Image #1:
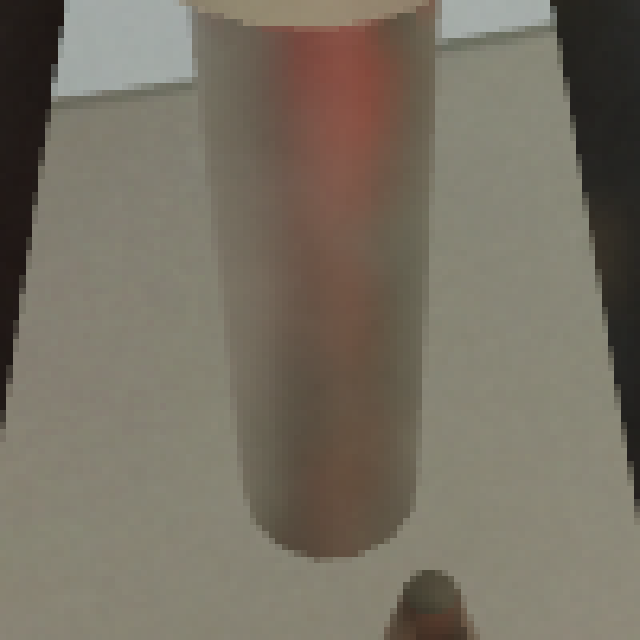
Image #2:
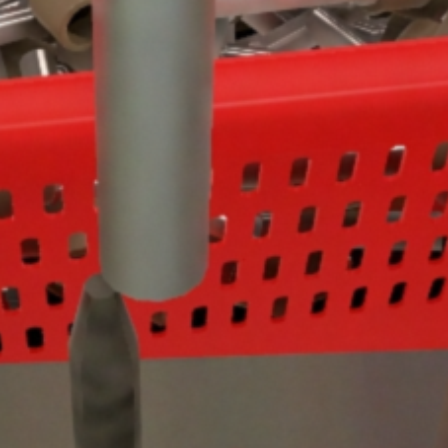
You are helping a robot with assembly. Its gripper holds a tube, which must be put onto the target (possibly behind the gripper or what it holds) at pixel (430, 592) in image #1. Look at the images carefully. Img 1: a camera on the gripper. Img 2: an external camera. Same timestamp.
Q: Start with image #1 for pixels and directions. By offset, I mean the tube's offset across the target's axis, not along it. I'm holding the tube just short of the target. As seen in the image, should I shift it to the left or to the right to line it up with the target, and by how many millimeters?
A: To the right, 6.8 mm
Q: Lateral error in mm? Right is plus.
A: -6.8 mm
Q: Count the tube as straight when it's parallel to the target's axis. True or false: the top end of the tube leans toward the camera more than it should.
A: True
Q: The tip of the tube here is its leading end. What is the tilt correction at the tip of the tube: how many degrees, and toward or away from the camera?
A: 8° toward the camera
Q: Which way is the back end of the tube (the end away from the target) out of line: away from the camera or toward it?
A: Toward it
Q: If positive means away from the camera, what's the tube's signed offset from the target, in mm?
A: +3.8 mm
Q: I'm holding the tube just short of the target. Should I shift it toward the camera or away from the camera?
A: I should shift it toward the camera.
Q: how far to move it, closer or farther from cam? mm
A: closer, 3.8 mm
